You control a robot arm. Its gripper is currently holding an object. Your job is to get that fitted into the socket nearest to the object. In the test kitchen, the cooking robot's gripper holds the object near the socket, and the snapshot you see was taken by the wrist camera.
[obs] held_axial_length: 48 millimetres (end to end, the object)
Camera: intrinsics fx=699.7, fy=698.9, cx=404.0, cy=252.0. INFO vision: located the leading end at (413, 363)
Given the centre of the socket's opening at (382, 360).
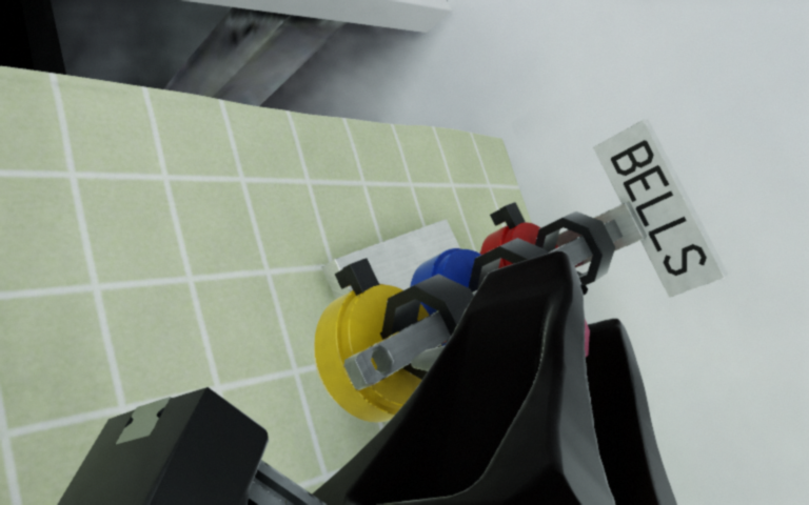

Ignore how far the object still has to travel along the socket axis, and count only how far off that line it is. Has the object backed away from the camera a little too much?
Yes
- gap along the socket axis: 9.1 mm
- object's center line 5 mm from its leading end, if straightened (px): (426, 358)
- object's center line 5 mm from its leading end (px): (426, 360)
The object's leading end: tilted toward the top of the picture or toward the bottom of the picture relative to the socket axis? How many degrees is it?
up, 6 degrees
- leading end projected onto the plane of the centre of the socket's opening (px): (390, 372)
